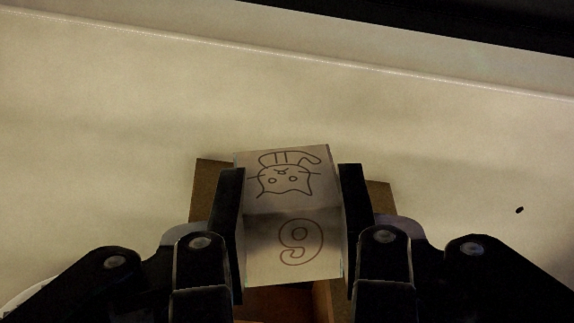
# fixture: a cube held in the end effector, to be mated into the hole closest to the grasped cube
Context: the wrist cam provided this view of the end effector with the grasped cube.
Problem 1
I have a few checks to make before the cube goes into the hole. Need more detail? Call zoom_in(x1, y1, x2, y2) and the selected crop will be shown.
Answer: zoom_in(150, 63, 410, 323)
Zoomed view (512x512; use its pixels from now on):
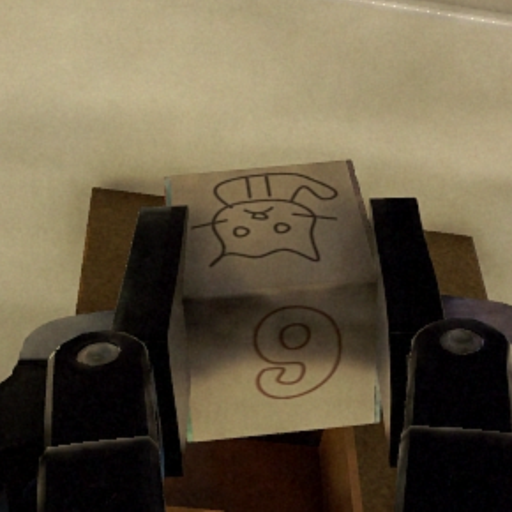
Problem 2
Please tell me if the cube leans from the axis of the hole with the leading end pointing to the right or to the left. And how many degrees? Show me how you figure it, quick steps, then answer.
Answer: Leading end at (273, 366)
20 mm back along its center line: (269, 272)
If it were straight, that would be at (298, 274)
The difference has a component of 28.7 px to the left
At about 6.59 px/mm, that's 28.7 / 6.59 = 4.4 mm
Its tail end leans asin(4.4 / 20) = 13° that way, so its leading end points to the right
So: 13° right
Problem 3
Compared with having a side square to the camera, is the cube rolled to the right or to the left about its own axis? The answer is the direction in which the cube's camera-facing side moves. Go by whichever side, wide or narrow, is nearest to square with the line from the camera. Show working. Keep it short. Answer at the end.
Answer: Across its leading end, its midline runs from (182, 375) to (364, 357)
Square to the camera, that would run from (181, 370) to (365, 362)
So it's rolled about 5° to the right
So: right
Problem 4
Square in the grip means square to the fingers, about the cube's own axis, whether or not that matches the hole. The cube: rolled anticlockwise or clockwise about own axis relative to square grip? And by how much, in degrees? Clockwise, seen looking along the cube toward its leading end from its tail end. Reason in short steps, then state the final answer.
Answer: Across its leading end, its midline runs from (182, 375) to (364, 357)
Square in the fingers, that would run from (182, 369) to (365, 363)
So it's rolled about 5° anticlockwise
So: 5° anticlockwise
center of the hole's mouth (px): (256, 440)
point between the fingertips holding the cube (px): (278, 263)
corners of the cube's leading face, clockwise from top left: (177, 314), (349, 297), (380, 425), (186, 445)
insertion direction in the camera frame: [-0.19, 0.78, 0.60]
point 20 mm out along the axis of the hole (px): (279, 357)
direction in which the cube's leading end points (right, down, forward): [0.03, 0.80, 0.60]
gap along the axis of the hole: 17.7 mm
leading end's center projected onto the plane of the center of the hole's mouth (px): (253, 439)
